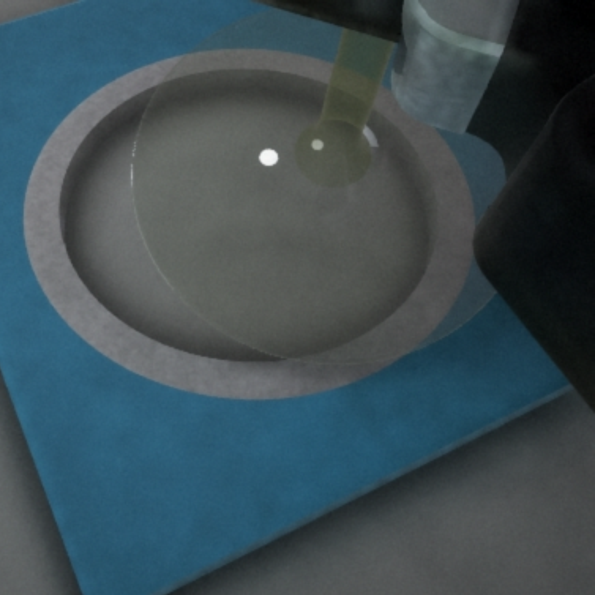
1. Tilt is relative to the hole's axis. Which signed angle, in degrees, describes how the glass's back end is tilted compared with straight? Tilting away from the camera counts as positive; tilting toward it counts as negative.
-15°
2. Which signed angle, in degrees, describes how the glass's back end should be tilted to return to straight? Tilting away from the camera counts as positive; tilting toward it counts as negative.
+15°
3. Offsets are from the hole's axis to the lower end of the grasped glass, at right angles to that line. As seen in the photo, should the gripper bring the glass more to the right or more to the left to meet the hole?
It should bring it more to the left.
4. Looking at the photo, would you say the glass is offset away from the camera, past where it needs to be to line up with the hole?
No
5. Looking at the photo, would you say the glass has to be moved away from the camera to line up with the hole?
Yes
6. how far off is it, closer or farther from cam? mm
closer, 2 mm
